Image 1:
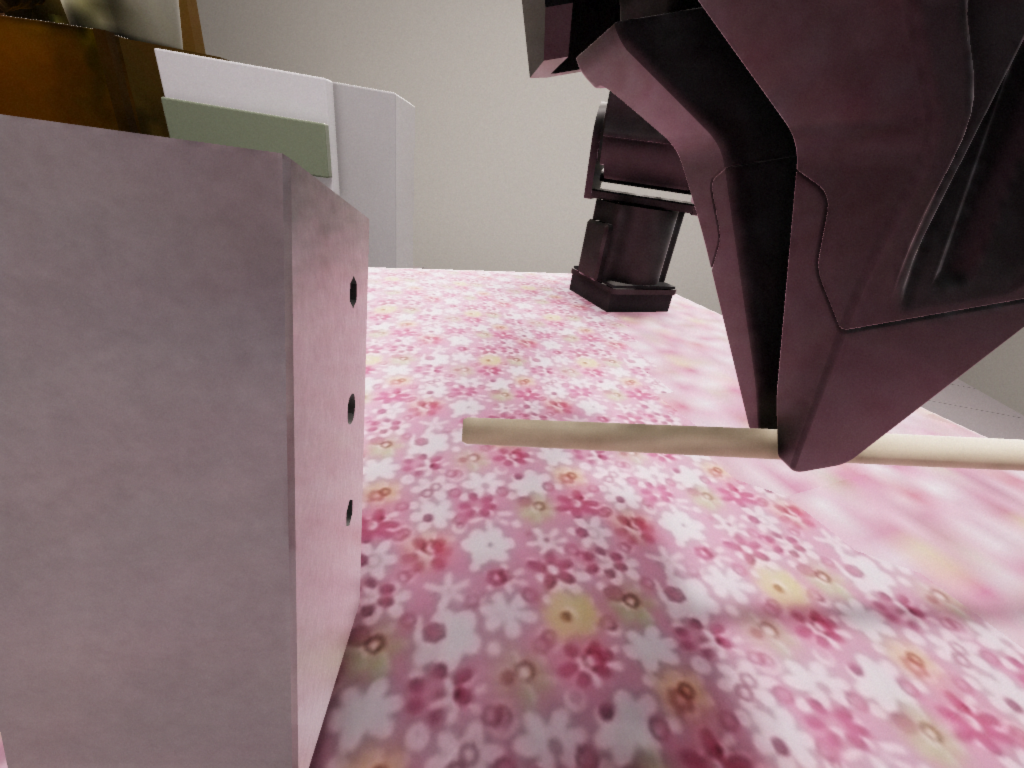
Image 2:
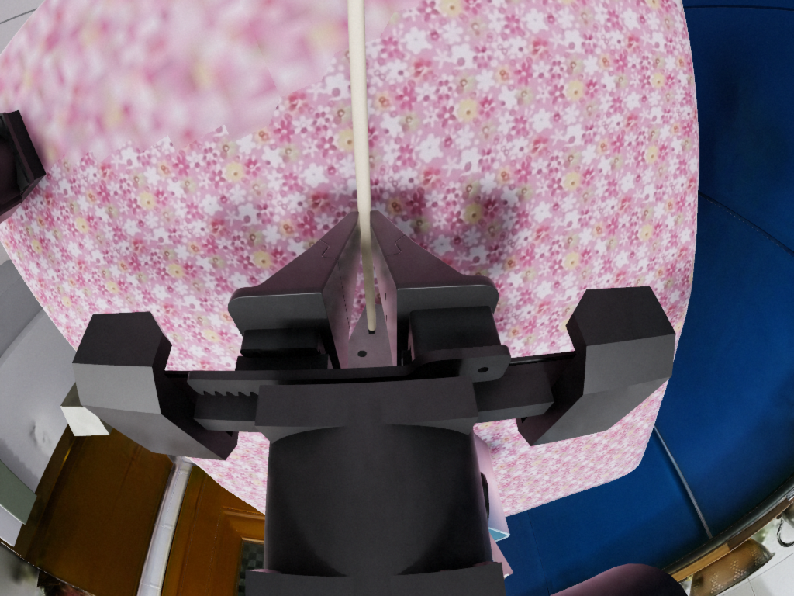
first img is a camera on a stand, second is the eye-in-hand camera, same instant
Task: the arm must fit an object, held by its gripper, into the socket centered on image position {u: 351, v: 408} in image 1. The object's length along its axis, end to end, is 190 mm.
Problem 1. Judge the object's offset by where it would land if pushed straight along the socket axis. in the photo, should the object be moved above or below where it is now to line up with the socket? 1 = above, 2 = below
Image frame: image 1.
1
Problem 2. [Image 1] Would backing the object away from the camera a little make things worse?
No
